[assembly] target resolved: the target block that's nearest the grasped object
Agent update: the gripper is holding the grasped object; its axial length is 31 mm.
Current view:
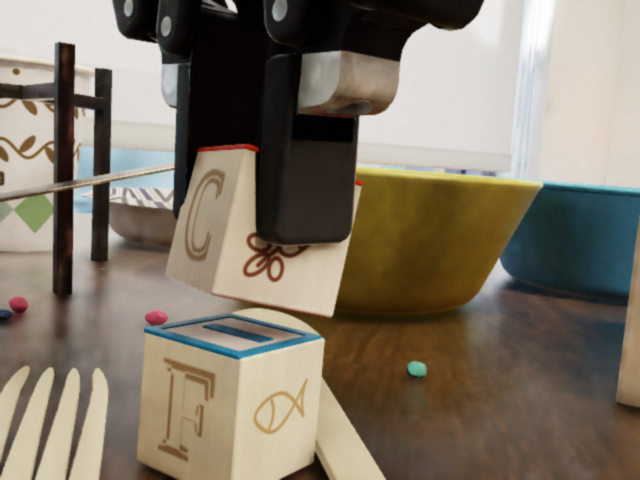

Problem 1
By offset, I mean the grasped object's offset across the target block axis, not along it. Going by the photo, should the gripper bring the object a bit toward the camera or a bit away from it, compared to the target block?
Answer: A bit toward the camera, 2 mm.
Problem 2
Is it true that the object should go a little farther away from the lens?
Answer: No
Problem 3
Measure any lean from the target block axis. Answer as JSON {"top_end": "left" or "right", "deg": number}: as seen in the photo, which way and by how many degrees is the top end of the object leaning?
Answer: {"top_end": "right", "deg": 10}
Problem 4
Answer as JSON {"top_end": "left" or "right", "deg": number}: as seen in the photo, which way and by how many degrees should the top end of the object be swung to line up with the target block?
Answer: {"top_end": "left", "deg": 10}
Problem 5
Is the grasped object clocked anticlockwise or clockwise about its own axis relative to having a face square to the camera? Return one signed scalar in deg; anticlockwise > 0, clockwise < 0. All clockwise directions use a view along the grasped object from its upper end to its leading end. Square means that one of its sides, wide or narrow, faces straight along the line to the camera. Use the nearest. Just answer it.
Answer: 27
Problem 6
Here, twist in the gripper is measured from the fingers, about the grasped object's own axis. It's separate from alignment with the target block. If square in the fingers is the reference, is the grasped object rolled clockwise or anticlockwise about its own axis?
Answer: clockwise
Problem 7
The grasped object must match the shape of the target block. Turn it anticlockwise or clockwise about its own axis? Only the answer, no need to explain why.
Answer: anticlockwise
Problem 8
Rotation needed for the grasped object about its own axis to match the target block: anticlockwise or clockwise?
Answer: anticlockwise
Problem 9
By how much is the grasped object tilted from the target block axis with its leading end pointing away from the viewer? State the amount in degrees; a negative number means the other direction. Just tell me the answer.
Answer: -7
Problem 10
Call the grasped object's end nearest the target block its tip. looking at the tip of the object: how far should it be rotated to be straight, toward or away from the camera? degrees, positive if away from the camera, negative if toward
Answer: +7°
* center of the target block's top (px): (235, 331)
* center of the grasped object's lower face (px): (246, 296)
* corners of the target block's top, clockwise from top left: (141, 327), (229, 310), (326, 334), (243, 357)
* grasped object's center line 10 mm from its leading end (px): (256, 252)
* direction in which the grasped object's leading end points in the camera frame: [-0.23, 0.97, -0.03]
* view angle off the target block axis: 76 deg
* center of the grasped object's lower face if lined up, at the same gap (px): (238, 297)
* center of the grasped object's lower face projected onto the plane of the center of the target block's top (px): (243, 329)
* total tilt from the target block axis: 12 deg
